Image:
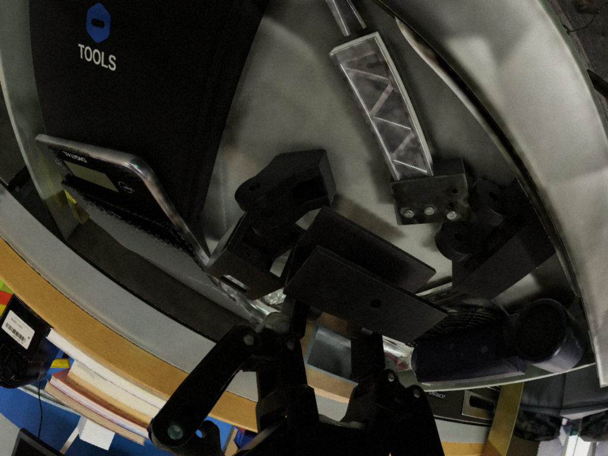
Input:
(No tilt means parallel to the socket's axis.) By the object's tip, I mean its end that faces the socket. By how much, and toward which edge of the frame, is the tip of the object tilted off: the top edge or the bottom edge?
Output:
18° toward the bottom edge

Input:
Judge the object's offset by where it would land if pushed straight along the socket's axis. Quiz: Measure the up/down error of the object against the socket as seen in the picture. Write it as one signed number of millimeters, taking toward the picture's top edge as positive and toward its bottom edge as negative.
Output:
+23.1 mm

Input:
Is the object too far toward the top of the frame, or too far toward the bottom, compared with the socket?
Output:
Too far toward the top

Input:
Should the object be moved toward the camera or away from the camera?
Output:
away from the camera

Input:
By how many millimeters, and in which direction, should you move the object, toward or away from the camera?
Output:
12.3 mm away from the camera

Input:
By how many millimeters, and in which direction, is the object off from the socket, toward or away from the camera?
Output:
12.3 mm toward the camera

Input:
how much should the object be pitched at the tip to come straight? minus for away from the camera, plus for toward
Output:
-3°
